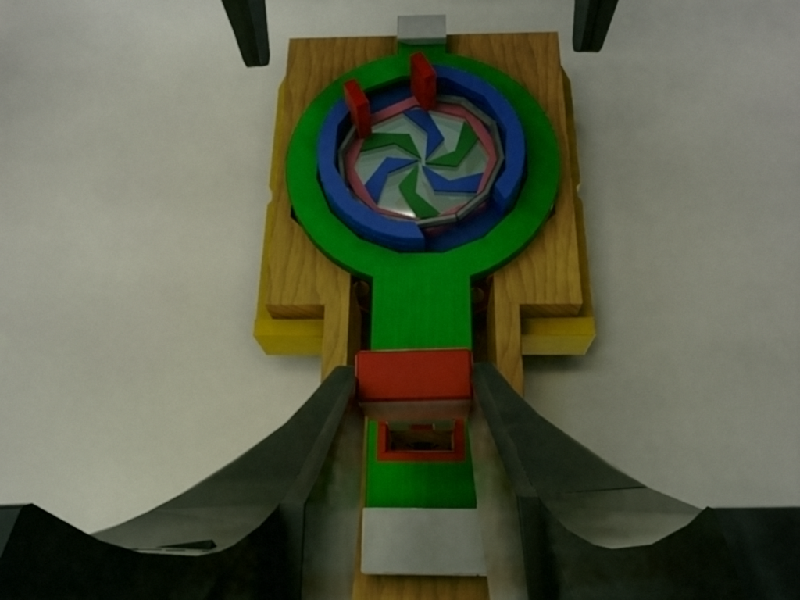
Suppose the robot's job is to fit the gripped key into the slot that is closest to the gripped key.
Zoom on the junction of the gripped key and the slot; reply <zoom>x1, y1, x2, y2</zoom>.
<zoom>350, 330, 490, 470</zoom>
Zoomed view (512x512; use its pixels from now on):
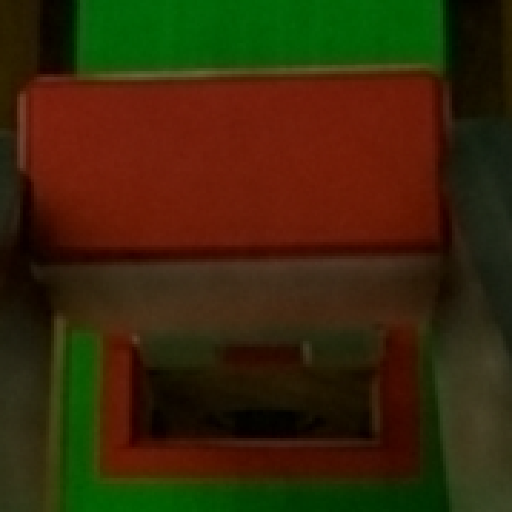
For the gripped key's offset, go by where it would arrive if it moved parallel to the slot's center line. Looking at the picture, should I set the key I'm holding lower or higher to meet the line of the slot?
lower
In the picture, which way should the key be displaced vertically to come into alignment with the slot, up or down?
Down
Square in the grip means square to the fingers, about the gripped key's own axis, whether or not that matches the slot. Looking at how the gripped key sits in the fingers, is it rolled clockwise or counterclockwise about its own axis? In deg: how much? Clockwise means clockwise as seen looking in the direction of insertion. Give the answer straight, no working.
counterclockwise, 0.2°
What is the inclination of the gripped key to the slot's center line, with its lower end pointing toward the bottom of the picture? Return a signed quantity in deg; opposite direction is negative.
-3.5
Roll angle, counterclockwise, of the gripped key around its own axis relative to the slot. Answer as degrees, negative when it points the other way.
1.4
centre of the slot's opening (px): [259, 396]
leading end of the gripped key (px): [265, 339]
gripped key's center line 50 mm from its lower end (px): [236, 171]
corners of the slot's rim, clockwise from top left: [137, 350], [382, 351], [383, 442], [135, 441]
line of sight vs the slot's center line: 12.3°
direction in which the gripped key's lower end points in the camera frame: [0.06, 0.33, 0.94]
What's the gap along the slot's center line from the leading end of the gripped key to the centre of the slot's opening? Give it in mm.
Can't tell exactly from nearly end-on: roughly 2 to 22 mm. A look from the side would settle it.
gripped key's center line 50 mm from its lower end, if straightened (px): [244, 113]
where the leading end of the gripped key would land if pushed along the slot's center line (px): [267, 362]
